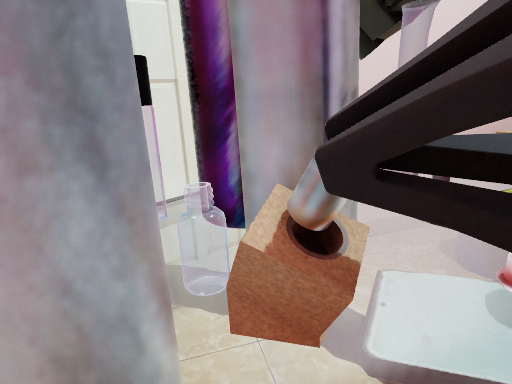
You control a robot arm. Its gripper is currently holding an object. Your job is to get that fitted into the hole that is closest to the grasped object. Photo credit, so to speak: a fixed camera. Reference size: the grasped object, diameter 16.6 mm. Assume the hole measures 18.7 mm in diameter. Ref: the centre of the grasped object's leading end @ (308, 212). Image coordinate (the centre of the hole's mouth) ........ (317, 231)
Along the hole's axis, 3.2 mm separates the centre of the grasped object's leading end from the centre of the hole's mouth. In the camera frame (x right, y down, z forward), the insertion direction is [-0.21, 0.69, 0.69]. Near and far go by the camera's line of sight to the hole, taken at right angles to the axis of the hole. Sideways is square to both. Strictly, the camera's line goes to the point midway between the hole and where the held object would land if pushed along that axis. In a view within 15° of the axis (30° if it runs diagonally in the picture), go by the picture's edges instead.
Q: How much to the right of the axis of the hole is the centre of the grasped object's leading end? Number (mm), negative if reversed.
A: -5.8
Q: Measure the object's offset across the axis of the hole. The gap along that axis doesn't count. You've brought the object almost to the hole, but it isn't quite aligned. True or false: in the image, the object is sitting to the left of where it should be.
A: True
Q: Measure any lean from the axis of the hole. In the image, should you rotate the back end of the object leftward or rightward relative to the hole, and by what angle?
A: Leftward, 5°
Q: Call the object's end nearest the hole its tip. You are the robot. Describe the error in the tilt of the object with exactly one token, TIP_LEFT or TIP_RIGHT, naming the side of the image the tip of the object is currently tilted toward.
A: TIP_LEFT
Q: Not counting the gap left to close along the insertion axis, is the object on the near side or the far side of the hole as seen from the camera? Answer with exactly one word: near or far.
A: far
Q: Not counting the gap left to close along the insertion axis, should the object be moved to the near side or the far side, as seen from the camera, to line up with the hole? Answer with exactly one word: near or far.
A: near
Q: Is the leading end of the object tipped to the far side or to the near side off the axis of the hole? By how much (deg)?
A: Near side, 6°
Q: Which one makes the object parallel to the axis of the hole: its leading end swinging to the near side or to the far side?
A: Far side
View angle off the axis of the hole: 44°
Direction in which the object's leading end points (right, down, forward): [-0.33, 0.70, 0.63]
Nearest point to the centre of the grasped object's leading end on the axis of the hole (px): (320, 226)
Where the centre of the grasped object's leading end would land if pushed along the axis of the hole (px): (305, 217)
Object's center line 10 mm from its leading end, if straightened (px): (318, 192)
